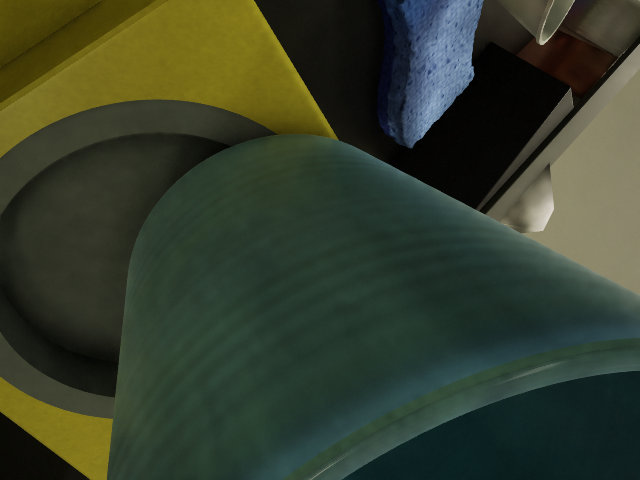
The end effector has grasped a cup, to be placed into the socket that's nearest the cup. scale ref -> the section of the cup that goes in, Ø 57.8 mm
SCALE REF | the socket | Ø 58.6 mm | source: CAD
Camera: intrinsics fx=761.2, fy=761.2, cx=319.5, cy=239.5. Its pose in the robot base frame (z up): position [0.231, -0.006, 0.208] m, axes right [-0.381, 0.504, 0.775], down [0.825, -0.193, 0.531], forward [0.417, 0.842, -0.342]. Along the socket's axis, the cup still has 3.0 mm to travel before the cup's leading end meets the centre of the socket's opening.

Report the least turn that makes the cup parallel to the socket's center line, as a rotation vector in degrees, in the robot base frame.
[1, 5, 4]
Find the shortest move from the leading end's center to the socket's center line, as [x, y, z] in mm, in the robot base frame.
[8.4, -15.3, -13.2]
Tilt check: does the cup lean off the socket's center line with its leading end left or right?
Left
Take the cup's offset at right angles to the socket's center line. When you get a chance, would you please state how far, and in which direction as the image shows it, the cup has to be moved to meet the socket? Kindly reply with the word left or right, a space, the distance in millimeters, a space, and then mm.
left 21.6 mm
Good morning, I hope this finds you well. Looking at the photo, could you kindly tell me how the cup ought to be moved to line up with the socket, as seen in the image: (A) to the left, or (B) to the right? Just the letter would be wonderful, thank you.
A
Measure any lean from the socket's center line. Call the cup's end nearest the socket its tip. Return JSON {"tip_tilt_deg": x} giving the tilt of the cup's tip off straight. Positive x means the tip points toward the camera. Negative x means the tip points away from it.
{"tip_tilt_deg": -5}
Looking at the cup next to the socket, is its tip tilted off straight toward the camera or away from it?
Its tip is tilted off away from the camera.
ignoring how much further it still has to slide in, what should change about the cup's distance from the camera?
make it closer
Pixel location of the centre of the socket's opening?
x=157, y=279
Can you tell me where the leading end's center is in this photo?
x=277, y=271
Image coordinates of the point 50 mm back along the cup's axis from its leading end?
x=379, y=453
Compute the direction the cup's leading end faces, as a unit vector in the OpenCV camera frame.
[-0.31, -0.44, 0.84]
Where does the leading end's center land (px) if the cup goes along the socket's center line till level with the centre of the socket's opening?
x=274, y=262
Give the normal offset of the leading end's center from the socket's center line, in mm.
21.8 mm
